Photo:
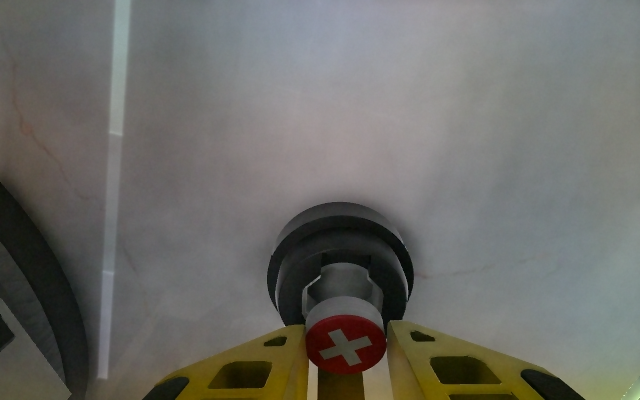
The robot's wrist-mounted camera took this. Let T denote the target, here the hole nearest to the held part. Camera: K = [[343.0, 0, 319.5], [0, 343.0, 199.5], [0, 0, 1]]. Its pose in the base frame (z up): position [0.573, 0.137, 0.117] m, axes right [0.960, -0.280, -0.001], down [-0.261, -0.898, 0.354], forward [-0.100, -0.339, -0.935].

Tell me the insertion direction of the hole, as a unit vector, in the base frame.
[0.00, 0.00, -1.00]
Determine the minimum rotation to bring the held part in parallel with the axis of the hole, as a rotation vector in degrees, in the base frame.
[-6, 3, 0]
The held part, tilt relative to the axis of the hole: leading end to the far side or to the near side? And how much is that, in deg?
near side, 6°
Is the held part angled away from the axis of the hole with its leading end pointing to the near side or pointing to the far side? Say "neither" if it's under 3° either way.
near side
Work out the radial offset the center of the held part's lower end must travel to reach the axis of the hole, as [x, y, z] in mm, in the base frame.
[0.2, -0.5, 0.0]
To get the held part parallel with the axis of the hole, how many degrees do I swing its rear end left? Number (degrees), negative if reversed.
-2
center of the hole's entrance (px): (342, 300)
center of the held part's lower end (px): (343, 324)
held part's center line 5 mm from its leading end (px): (344, 338)
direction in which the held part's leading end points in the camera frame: [0.02, -0.45, 0.89]
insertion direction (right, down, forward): [0.00, -0.35, 0.94]
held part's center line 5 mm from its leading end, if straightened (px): (345, 337)
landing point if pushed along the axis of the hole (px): (341, 298)
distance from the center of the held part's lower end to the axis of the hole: 0.6 mm
